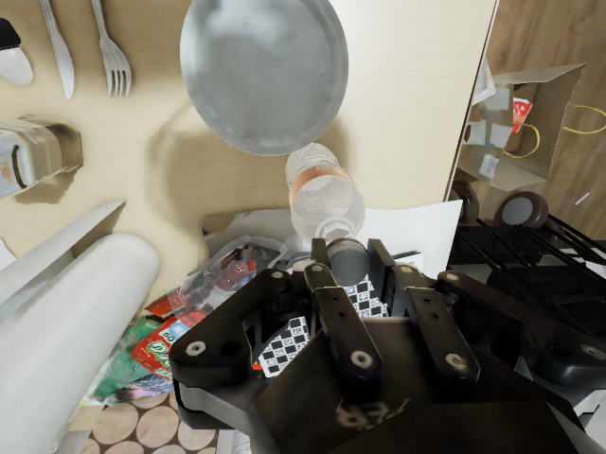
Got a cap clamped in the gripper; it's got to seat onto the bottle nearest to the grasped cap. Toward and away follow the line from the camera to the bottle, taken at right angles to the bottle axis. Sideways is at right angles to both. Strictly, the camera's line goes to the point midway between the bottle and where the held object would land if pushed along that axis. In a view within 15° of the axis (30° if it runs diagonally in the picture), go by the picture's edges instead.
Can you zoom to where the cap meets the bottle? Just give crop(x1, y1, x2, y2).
crop(300, 190, 400, 290)
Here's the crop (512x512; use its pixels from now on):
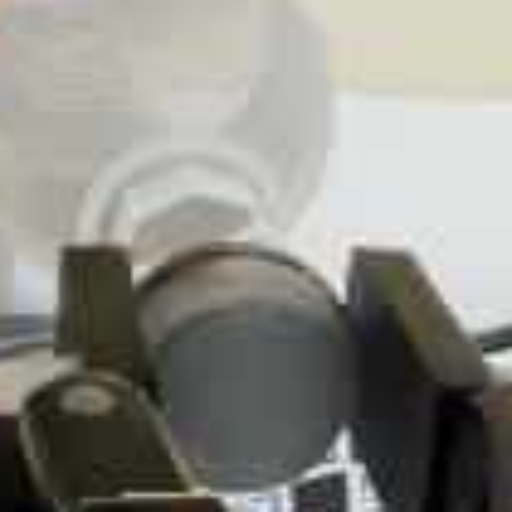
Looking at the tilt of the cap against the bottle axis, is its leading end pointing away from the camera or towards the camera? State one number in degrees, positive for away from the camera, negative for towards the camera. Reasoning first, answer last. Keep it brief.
If it were straight, the cap would be seen about 37° from end-on
It's seen about 27° from end-on
Its tail end leans 37 - 27 = 10° towards the camera, so its leading end points away from the camera
Final answer: +10
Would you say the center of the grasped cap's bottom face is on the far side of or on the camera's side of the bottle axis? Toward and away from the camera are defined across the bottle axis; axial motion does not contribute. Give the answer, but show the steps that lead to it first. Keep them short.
Leading end at [228, 355], bottle at [195, 260]
Gap along the axis ≈ 30.5 mm
Pushed straight on, it lands at [181, 233]
Its miss has a component of 30.4 px towards the camera
Scale that way ≈ 6.03 px/mm
Offset = 30.4 / 6.03 = 5.0 mm
Final answer: camera's side
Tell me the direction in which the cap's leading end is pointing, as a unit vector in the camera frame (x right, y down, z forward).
[-0.02, -0.32, 0.95]
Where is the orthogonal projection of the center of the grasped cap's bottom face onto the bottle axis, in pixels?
[243, 385]
